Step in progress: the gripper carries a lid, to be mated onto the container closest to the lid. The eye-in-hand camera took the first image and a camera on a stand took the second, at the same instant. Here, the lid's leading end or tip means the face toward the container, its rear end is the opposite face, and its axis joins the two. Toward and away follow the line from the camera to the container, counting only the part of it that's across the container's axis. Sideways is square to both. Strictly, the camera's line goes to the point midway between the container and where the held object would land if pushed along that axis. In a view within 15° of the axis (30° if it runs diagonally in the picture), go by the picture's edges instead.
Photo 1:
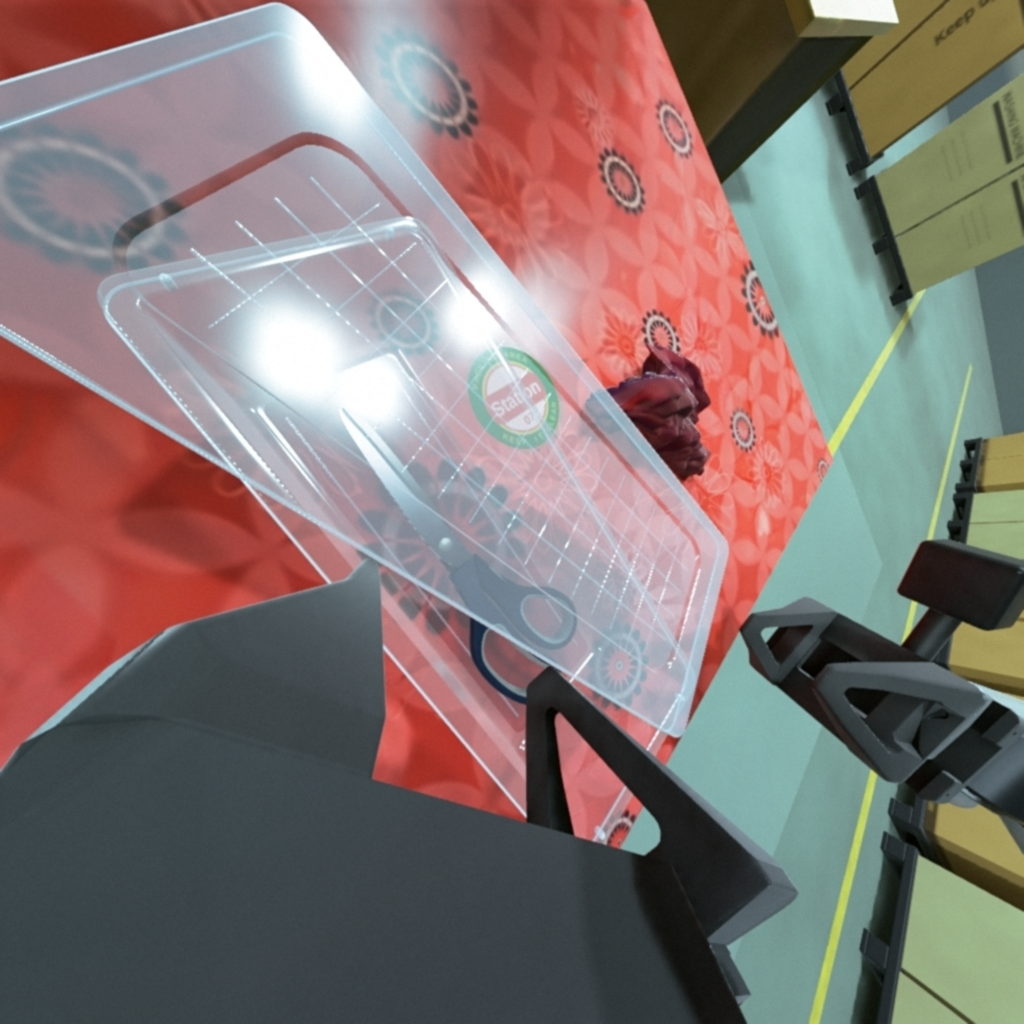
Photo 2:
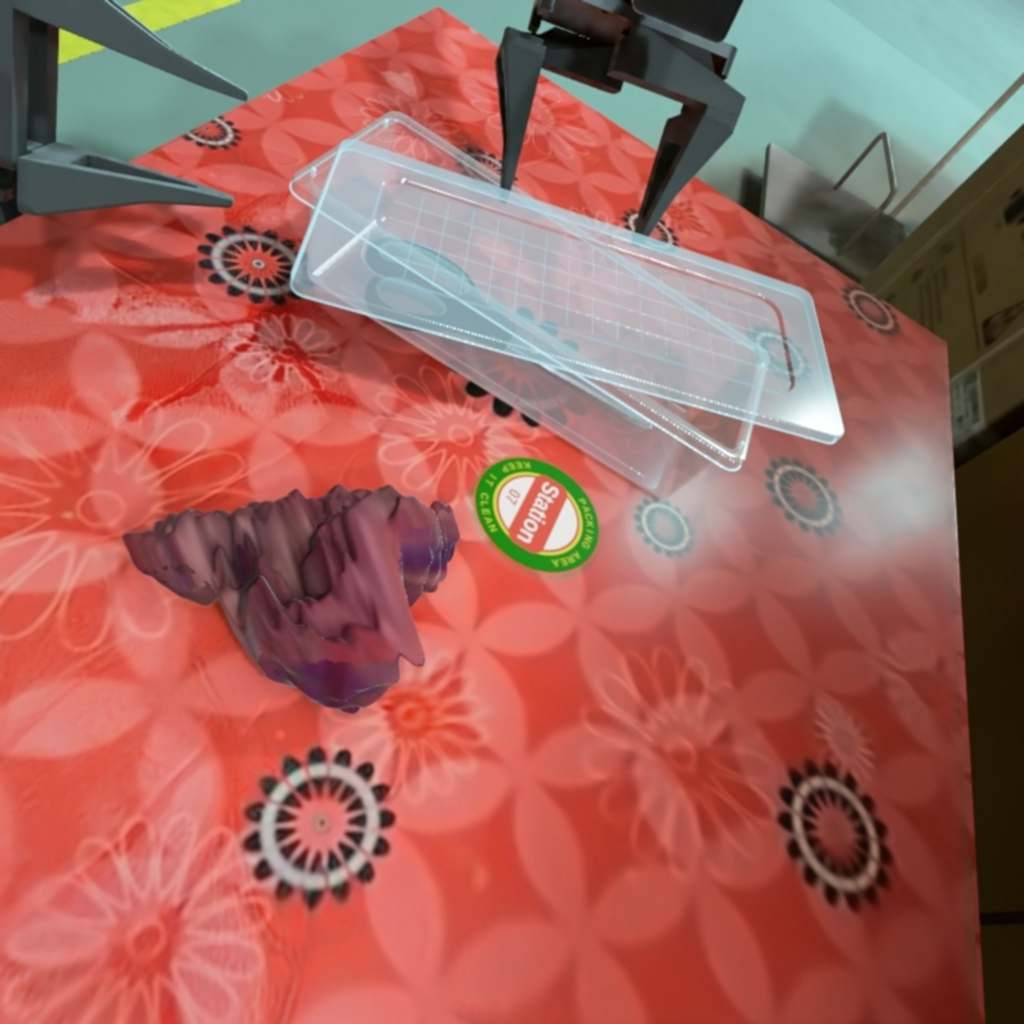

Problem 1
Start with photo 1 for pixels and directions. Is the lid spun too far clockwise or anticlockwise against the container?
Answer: anticlockwise

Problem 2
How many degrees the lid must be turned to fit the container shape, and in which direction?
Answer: 19.7° clockwise

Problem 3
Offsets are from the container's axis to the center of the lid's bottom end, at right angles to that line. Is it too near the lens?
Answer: No

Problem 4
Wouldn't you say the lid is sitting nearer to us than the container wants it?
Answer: No

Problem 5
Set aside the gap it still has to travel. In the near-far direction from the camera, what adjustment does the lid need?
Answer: Move it nearer the camera.

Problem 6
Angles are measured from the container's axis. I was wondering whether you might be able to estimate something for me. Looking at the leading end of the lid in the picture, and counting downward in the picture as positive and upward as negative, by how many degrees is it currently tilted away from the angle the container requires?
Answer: -1.7°

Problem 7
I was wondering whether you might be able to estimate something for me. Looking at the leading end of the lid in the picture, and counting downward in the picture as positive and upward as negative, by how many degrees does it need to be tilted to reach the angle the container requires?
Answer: +1.7°

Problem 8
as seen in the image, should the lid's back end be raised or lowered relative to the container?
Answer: it should be raised.

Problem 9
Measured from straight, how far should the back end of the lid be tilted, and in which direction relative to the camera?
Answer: 4.8°, toward the camera

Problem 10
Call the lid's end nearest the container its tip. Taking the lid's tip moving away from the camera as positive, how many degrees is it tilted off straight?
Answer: -4.8°

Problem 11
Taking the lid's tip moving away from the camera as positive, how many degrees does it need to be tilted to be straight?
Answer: 4.8°

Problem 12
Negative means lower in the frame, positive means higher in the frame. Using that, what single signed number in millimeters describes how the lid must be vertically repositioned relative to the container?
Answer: -30 mm

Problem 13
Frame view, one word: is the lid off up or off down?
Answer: up

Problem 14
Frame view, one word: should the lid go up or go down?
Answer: down
